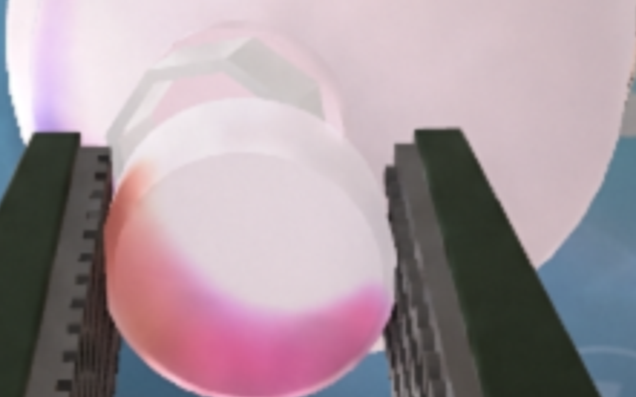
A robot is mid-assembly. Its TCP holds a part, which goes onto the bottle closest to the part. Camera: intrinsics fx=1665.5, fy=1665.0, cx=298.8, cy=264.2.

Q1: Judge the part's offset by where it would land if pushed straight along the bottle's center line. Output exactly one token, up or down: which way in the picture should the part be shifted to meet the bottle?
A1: up

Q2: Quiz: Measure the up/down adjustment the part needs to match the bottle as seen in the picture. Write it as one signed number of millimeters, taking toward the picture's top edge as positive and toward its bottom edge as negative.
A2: +4.3 mm

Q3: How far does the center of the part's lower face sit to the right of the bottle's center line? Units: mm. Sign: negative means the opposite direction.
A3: 6.6

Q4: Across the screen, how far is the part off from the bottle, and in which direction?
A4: 6.6 mm to the right

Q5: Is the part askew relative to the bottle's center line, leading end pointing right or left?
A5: left

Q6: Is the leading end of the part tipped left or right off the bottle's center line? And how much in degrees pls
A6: left, 14 degrees

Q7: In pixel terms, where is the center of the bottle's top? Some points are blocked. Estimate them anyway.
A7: (207, 161)

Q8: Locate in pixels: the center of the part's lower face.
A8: (249, 227)

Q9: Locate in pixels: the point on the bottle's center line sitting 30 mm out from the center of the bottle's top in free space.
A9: (117, 248)

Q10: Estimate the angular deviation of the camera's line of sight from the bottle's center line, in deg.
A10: 21 degrees

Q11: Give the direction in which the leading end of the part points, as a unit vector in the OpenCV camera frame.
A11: [-0.03, -0.30, 0.95]

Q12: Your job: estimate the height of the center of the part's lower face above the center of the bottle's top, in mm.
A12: 8.4 mm

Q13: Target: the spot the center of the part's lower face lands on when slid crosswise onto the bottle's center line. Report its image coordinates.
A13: (185, 182)

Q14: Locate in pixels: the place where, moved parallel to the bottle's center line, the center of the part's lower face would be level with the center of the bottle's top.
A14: (268, 204)
